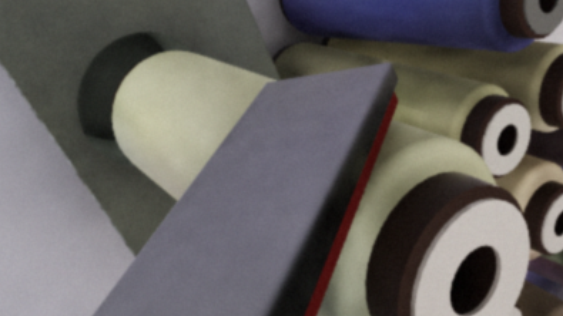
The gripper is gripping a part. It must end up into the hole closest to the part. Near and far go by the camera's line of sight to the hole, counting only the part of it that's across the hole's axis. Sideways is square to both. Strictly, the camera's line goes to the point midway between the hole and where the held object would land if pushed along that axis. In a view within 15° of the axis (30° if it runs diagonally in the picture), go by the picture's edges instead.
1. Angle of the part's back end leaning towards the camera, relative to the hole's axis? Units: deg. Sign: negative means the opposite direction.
1
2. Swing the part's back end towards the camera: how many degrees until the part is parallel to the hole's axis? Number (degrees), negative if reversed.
-1
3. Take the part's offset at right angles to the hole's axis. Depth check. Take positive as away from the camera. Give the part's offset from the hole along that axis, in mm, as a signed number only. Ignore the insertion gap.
+5.7
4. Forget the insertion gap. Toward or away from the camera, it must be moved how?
Toward the camera
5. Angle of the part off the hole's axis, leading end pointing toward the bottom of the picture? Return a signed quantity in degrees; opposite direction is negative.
1
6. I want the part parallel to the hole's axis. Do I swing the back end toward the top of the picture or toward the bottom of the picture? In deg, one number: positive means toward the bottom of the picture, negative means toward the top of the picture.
1
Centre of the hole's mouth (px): x=147, y=100
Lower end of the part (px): x=167, y=109
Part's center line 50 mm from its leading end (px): x=236, y=146
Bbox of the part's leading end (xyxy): [111, 53, 218, 164]
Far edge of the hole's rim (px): x=200, y=130
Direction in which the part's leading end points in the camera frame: [-0.47, -0.19, 0.86]
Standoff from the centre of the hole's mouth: 5.4 mm
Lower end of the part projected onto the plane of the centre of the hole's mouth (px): x=162, y=106
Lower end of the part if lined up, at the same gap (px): x=153, y=104
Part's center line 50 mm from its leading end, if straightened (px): x=237, y=149
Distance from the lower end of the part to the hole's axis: 5.8 mm
